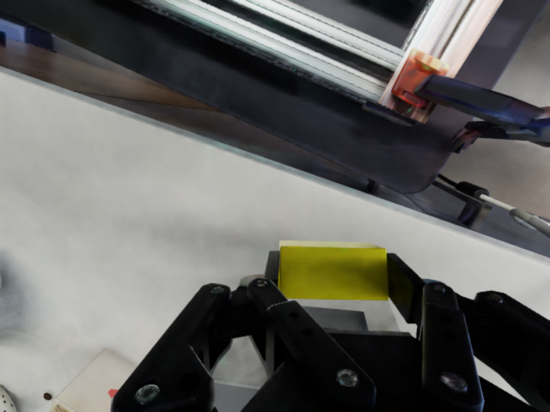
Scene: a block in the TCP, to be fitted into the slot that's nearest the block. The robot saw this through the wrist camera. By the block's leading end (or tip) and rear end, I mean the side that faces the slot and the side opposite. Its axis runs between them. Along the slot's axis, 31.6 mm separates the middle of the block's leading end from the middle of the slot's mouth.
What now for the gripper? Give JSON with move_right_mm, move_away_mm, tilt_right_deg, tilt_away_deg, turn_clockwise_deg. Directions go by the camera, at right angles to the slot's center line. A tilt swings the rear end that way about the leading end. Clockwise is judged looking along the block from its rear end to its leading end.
{"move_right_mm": -5.1, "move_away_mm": 11.4, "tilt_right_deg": 0, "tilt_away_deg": -17, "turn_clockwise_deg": 9}
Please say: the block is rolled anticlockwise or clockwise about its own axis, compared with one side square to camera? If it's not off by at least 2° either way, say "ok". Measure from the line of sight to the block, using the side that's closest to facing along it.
anticlockwise
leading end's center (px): [329, 292]
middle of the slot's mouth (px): [320, 321]
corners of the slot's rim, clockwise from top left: [279, 303], [364, 311], [371, 344], [271, 333]
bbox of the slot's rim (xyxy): [271, 303, 371, 344]
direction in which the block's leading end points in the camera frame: [-0.02, 1.00, -0.02]
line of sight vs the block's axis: 73°
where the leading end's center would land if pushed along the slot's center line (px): [327, 334]
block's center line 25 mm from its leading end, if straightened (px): [330, 255]
